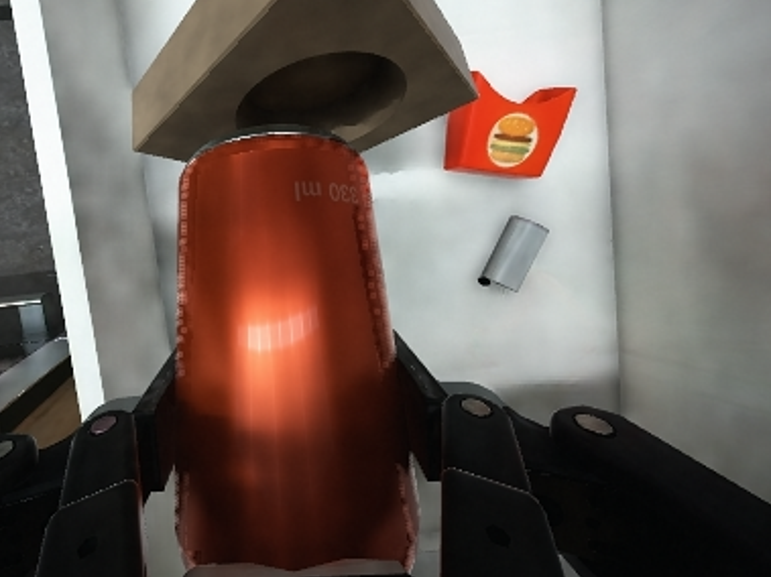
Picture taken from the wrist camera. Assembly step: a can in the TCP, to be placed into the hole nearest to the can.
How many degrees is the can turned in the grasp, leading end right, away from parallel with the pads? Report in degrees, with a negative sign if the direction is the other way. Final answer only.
-0.7
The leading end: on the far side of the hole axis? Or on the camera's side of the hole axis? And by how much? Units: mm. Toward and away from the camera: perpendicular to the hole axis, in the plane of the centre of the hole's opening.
7.3 mm to the camera's side
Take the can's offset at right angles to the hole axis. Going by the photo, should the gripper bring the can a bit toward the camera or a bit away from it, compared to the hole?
A bit away from the camera, 7.3 mm.
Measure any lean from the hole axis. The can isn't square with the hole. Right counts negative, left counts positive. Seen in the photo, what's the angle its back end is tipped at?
3.6°
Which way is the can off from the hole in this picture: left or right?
left
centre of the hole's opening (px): [318, 115]
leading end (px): [271, 160]
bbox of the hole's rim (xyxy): [235, 51, 406, 153]
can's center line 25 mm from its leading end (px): [276, 226]
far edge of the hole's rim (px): [318, 150]
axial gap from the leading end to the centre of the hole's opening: 18.7 mm
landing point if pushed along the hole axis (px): [265, 116]
